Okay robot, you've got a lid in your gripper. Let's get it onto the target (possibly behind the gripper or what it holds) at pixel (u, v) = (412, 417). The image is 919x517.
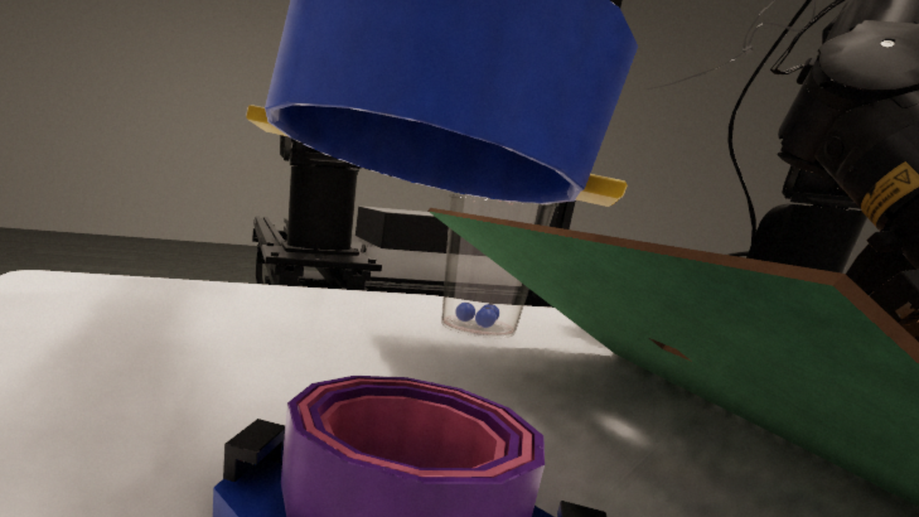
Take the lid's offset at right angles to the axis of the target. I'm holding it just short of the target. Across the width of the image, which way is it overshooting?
To the left.
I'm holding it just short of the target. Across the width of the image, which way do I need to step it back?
To the right.
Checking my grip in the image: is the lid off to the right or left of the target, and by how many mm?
Left, 8.1 mm
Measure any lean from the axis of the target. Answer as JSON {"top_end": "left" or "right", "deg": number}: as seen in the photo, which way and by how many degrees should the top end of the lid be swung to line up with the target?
{"top_end": "left", "deg": 9}
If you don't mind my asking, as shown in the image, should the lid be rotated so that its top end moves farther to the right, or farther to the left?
Its top end should move 9° farther to the left.
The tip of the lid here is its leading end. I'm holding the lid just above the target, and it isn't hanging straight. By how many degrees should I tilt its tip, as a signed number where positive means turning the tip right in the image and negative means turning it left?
9°
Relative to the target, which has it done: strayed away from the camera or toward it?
away
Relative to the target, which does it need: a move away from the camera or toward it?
toward
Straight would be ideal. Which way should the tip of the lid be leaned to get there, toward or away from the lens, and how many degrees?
Away from the lens, 7°
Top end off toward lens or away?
away
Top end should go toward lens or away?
toward
